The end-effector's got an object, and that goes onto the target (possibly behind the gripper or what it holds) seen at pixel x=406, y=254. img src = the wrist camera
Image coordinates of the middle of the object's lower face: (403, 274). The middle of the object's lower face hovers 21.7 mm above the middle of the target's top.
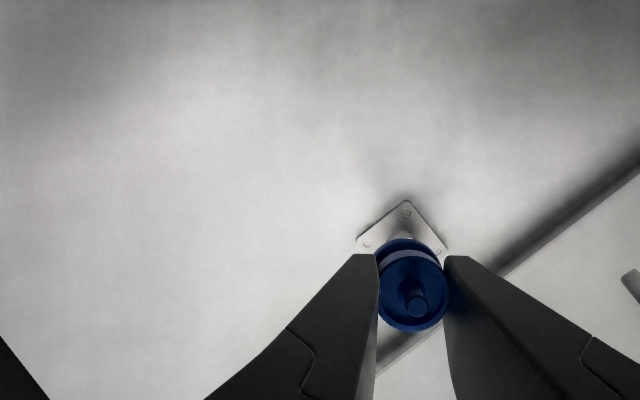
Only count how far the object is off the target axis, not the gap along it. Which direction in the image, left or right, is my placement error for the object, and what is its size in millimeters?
Left, 2.3 mm
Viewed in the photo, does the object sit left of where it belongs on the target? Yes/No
Yes
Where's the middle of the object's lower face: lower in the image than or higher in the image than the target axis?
lower
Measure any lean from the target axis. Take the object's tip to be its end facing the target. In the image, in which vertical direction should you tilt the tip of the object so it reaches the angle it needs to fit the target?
Down
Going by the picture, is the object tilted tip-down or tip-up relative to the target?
tip-up
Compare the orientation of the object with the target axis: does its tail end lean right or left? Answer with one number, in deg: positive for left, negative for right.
-1.6
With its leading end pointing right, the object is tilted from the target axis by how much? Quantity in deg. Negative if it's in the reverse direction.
-1.6
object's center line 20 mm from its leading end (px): (415, 303)
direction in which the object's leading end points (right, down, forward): [0.04, -0.11, 0.99]
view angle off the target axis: 8.4°
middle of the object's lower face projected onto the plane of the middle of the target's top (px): (396, 259)
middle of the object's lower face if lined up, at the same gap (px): (415, 268)
